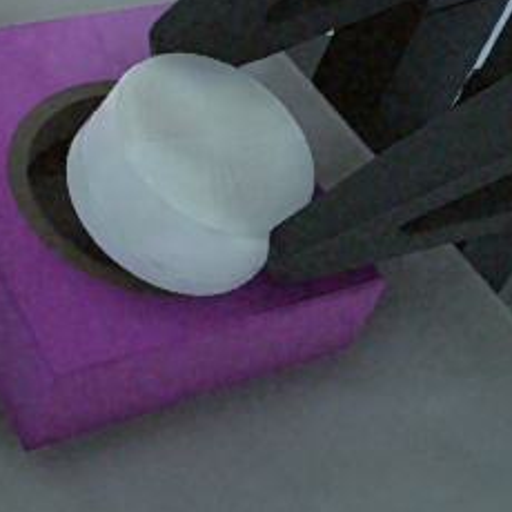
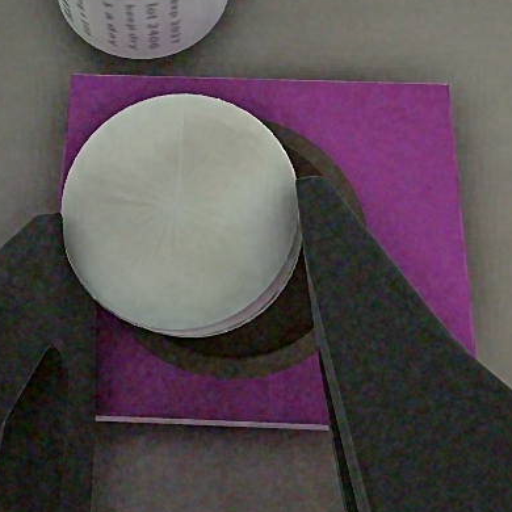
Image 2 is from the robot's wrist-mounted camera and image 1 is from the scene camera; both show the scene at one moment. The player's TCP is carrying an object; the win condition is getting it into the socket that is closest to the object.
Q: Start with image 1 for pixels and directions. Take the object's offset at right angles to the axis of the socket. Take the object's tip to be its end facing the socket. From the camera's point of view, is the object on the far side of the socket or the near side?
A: The near side
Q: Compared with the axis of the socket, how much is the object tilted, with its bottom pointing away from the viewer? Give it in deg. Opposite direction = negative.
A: 0.3
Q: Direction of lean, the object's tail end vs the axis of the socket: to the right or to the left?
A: Right
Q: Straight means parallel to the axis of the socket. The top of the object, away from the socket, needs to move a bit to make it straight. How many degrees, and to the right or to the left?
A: 11.9° to the left
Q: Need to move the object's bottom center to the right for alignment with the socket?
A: No
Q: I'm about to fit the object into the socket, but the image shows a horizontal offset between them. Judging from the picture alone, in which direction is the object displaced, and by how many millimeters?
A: Right, 3.1 mm.
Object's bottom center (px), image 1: (171, 197)
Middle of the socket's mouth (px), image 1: (150, 182)
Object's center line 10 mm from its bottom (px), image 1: (210, 150)
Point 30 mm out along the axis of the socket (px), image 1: (221, 7)
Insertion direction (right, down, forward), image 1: [-0.37, 0.72, 0.59]
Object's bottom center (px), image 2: (191, 226)
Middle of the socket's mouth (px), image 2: (230, 238)
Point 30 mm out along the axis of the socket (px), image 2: (250, 139)
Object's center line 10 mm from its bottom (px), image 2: (178, 211)
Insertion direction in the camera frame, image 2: [0.02, 0.33, 0.94]
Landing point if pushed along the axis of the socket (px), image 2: (191, 233)
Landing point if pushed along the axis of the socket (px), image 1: (165, 213)
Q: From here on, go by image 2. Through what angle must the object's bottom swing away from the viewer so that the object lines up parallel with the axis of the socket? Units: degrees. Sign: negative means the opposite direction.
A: -9.1
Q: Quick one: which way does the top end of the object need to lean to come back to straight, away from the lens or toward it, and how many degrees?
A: Away from the lens, 9.1°
